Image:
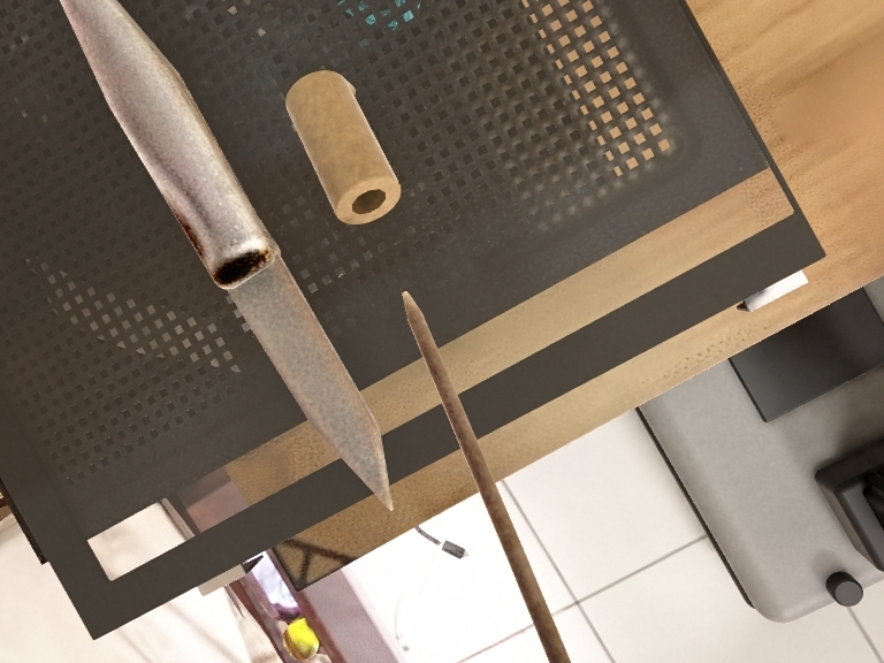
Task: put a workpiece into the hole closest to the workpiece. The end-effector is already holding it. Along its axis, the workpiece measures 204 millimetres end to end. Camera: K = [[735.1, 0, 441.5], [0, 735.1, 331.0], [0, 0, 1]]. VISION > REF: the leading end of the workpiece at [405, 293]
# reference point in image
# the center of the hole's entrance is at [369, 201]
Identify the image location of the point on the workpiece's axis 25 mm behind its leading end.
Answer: [436, 369]
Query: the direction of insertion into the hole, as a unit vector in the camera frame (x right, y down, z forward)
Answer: [-0.41, -0.83, 0.37]
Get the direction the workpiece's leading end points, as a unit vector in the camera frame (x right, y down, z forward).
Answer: [-0.34, -0.79, 0.51]
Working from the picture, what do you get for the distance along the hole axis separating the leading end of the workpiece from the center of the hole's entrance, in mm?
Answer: 26 mm
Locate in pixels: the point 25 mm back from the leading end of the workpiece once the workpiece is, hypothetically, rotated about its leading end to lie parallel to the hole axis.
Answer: [443, 373]
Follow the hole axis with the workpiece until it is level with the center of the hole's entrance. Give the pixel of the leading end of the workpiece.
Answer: [368, 218]
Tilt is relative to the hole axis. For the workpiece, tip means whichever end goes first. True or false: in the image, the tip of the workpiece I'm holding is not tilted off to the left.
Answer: True
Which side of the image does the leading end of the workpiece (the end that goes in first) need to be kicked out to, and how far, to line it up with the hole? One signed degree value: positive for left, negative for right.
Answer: 3°
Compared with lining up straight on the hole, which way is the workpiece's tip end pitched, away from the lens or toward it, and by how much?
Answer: Away from the lens, 9°
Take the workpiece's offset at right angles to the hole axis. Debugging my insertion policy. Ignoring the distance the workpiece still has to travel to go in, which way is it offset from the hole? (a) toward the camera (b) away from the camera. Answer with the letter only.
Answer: b
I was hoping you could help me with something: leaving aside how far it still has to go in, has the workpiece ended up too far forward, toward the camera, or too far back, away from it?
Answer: back
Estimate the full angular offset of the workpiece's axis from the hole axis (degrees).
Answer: 9°
